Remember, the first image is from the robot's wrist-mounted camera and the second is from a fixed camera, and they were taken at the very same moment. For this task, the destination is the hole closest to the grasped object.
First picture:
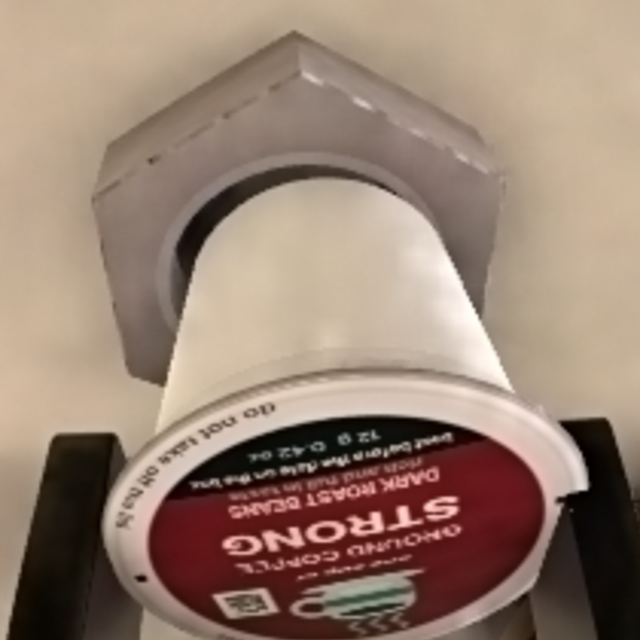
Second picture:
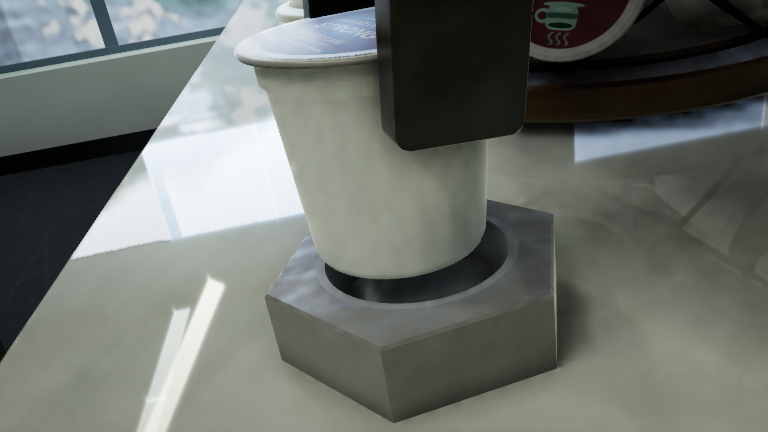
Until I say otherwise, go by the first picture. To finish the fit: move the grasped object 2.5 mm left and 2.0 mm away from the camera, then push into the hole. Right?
Yes. It's already straight, so go ahead.
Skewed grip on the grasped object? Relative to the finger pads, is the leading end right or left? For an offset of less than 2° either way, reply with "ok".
Left
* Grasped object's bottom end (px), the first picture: (319, 284)
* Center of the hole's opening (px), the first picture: (302, 283)
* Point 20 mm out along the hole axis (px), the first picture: (313, 377)
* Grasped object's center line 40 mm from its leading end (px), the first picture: (347, 516)
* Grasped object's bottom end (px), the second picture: (400, 236)
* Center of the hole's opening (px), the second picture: (415, 251)
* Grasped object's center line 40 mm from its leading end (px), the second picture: (374, 50)
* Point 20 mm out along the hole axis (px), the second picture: (402, 165)
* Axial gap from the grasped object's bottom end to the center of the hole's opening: 3.3 mm
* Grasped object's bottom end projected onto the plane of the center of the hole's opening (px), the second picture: (402, 250)
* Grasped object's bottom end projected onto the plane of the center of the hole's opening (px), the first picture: (317, 270)
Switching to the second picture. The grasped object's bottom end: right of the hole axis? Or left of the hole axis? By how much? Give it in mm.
Left, 2.7 mm
